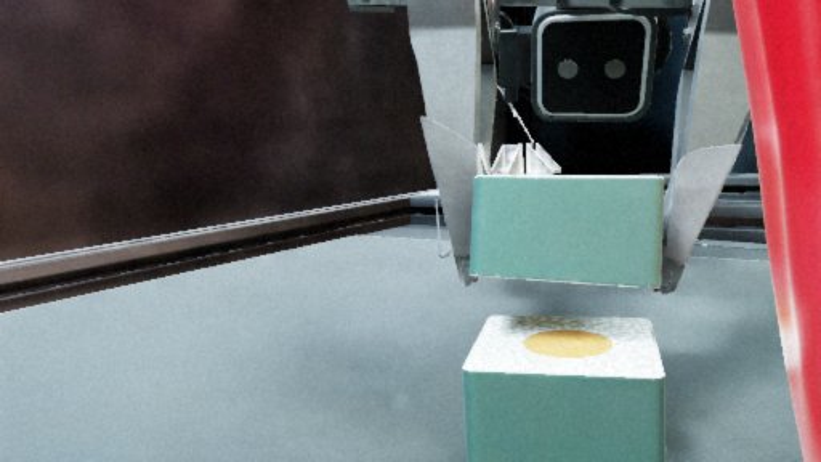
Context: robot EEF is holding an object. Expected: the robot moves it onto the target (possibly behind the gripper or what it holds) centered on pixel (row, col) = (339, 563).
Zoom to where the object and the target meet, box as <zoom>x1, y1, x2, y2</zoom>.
<zoom>410, 80, 760, 430</zoom>
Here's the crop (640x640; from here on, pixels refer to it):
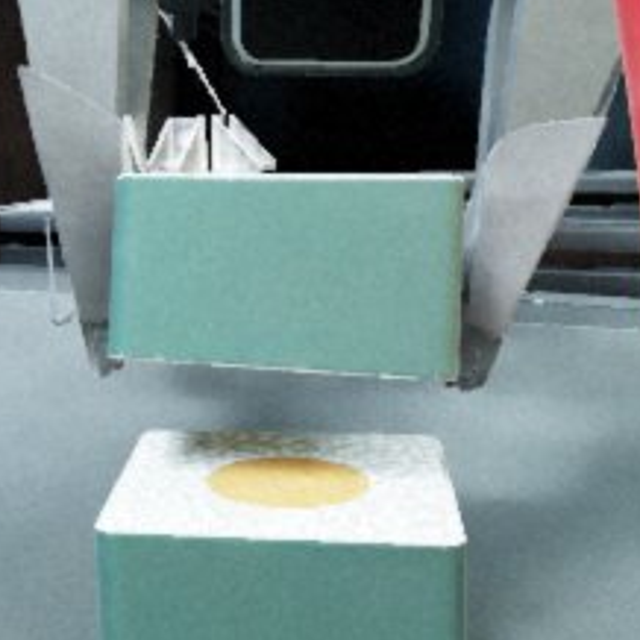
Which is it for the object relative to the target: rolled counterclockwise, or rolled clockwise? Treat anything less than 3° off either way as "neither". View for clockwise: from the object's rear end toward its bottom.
neither
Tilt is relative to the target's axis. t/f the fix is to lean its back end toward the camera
true
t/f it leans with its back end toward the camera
false
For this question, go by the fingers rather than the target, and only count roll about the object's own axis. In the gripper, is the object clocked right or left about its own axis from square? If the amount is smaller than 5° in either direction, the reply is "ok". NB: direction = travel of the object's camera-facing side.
ok
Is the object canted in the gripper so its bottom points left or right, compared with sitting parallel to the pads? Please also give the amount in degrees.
right, 1°
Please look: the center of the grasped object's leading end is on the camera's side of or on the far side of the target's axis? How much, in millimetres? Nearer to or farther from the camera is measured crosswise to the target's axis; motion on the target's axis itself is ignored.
far side, 12.5 mm
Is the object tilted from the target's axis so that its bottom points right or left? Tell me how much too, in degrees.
left, 5°
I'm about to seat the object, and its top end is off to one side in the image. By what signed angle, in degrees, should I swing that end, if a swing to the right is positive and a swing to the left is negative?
-5°
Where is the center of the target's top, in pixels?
(280, 474)
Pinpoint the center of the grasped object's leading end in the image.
(279, 365)
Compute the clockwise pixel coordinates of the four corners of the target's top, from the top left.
(142, 428), (441, 432), (471, 539), (88, 525)
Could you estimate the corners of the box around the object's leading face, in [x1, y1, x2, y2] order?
[104, 351, 460, 383]
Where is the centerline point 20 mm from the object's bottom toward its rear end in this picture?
(288, 201)
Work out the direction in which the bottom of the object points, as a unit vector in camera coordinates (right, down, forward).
[-0.06, 1.00, -0.02]
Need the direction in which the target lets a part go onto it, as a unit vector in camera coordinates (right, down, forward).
[0.06, 0.99, 0.14]
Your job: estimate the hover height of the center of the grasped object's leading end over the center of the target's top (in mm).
9.9 mm
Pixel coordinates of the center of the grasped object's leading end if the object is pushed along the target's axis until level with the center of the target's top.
(281, 443)
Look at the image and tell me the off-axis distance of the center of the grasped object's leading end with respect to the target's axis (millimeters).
12.5 mm
